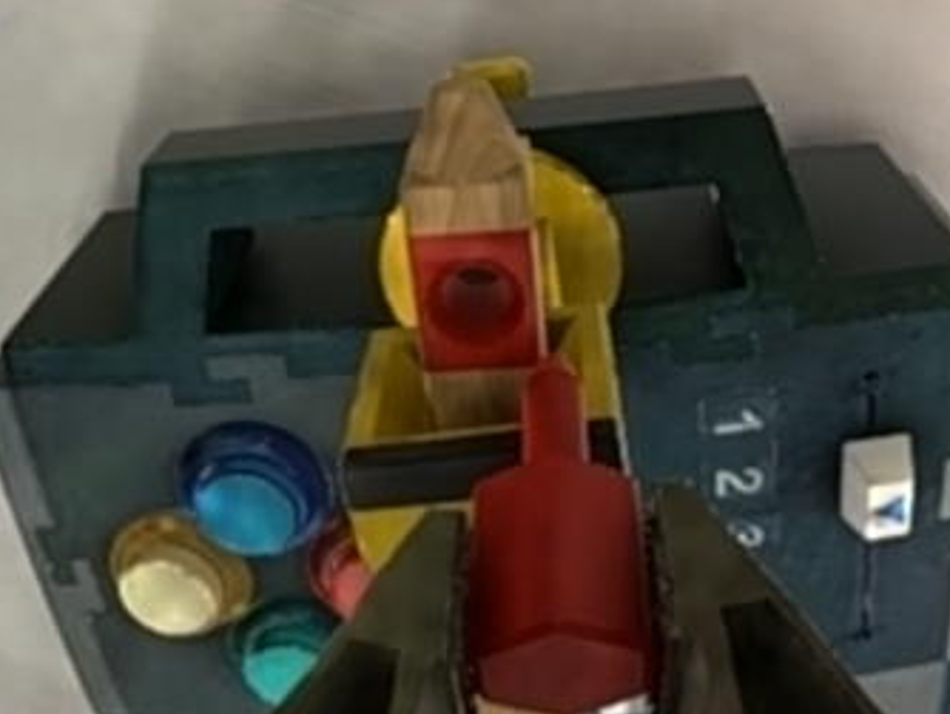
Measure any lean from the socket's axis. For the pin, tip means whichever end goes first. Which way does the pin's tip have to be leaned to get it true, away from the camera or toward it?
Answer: Away

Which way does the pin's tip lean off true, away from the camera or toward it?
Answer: Toward

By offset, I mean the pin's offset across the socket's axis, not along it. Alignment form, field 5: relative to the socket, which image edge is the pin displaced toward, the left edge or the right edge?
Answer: Right edge

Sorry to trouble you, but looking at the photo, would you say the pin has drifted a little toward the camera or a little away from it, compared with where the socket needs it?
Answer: away

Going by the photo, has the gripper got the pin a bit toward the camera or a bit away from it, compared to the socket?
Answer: A bit away from the camera, 2 mm.

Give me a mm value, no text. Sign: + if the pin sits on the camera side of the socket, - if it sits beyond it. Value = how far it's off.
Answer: -2
